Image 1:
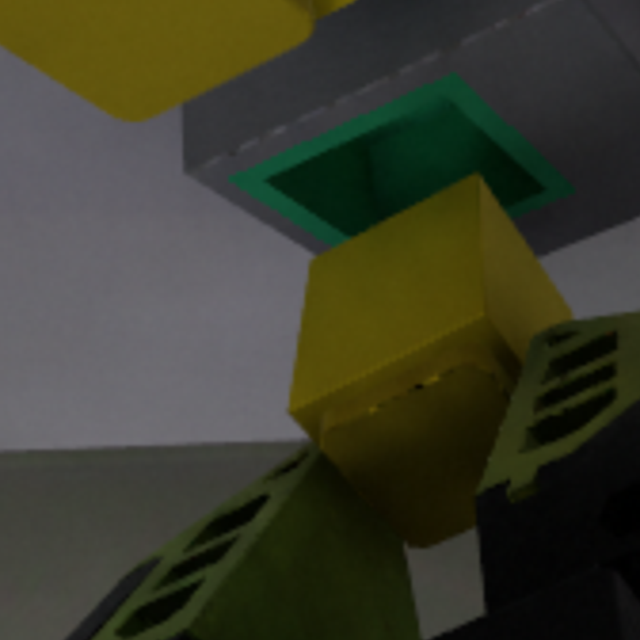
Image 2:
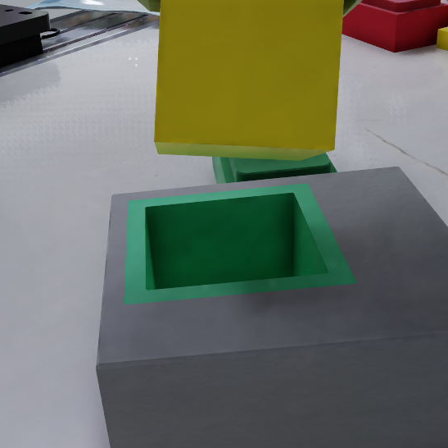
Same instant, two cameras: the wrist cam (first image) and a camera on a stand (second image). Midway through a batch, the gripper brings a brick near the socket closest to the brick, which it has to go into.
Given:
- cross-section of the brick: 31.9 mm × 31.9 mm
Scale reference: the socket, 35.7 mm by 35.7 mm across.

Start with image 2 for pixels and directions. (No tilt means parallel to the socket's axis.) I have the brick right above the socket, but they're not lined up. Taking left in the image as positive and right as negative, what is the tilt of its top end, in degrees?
-6°
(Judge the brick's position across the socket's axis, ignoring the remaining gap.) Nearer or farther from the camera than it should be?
nearer
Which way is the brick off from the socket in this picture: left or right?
right
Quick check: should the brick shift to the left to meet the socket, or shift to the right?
It should shift to the left.
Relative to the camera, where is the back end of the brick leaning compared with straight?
Away from the camera
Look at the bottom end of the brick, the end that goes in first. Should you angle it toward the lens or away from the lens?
away
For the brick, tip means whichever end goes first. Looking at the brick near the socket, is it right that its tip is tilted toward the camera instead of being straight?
Yes
